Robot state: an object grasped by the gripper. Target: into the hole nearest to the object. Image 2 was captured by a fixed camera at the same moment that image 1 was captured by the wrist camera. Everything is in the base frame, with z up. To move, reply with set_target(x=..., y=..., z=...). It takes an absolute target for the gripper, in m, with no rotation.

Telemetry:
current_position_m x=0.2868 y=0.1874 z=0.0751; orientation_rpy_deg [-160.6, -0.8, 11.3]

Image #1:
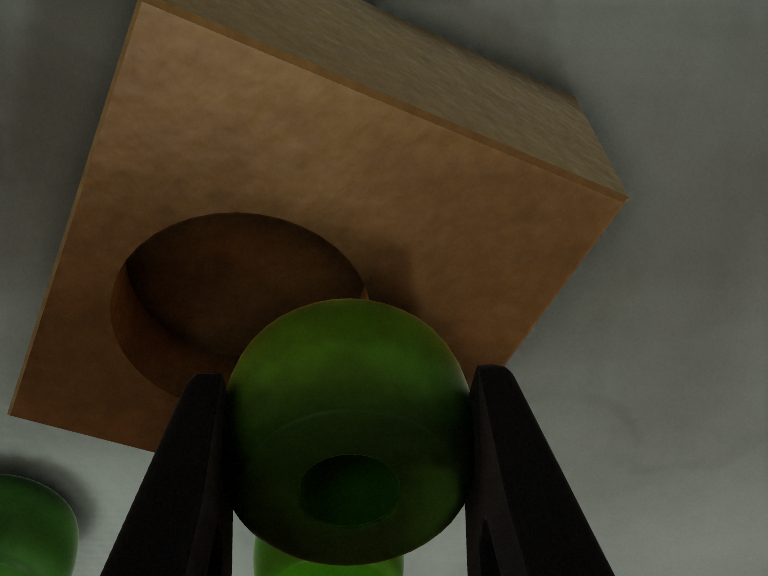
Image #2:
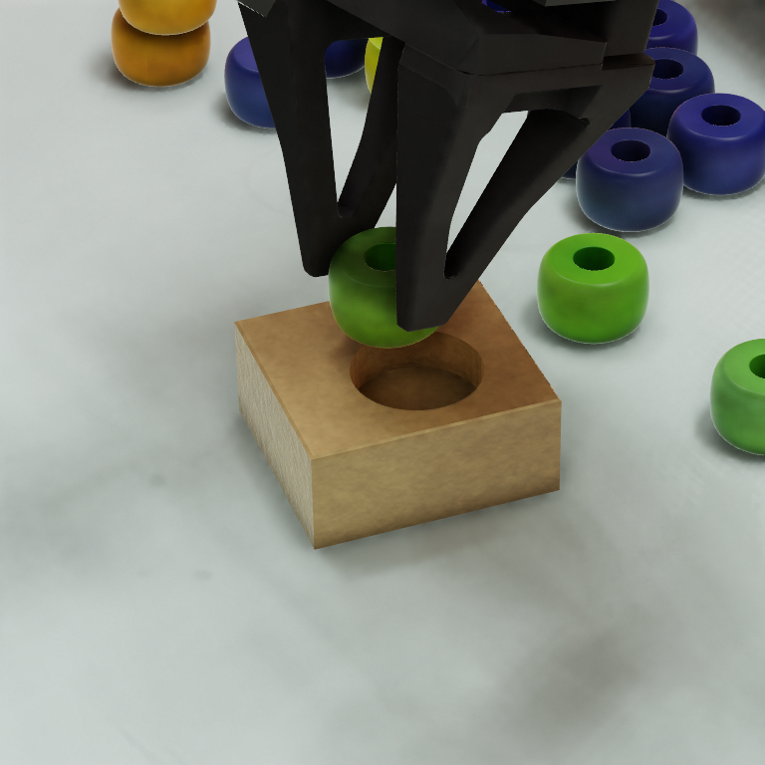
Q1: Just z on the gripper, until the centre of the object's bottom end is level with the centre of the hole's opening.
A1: set_target(x=0.2868, y=0.1874, z=0.0684)
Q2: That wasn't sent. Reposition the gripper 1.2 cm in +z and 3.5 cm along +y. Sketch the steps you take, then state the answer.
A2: Now at x=0.2868 y=0.1874 z=0.0751
Move by x=0.0000 y=0.0350 z=0.0120
x: 0.2868 + 0.0000 = 0.2868
y: 0.1874 + 0.0350 = 0.2224
z: 0.0751 + 0.0120 = 0.0871
Answer: set_target(x=0.2868, y=0.2224, z=0.0871)
